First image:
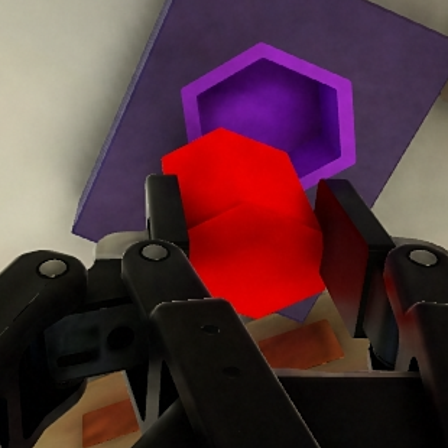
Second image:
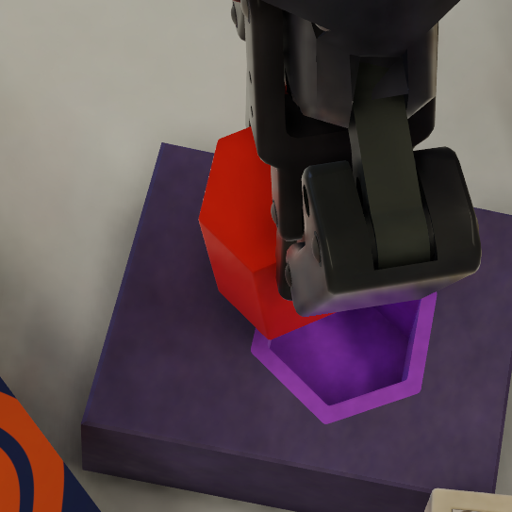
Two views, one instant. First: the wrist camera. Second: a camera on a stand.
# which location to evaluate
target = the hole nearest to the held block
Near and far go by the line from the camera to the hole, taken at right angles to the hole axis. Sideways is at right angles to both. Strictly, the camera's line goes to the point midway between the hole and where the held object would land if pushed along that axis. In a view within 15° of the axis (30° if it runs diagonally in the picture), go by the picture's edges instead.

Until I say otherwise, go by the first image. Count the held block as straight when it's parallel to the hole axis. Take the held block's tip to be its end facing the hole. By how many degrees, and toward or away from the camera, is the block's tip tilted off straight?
10 degrees, toward the camera.
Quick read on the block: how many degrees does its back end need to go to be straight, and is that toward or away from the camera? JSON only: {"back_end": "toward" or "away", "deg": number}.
{"back_end": "toward", "deg": 10}
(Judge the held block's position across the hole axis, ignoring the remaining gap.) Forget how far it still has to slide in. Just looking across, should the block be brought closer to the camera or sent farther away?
closer
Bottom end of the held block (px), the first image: [227, 180]
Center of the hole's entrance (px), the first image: [269, 126]
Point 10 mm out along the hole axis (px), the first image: [275, 136]
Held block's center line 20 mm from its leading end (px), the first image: [238, 219]
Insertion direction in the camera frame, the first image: [0.03, -0.34, 0.94]
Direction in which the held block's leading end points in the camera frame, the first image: [-0.01, -0.50, 0.87]
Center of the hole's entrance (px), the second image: [345, 321]
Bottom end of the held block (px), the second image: [286, 263]
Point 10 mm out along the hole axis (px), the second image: [350, 302]
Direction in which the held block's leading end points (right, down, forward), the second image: [-0.01, 0.47, 0.88]
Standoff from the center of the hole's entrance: 10.4 mm
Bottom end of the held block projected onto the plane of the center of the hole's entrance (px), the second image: [282, 284]
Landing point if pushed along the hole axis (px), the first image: [223, 168]
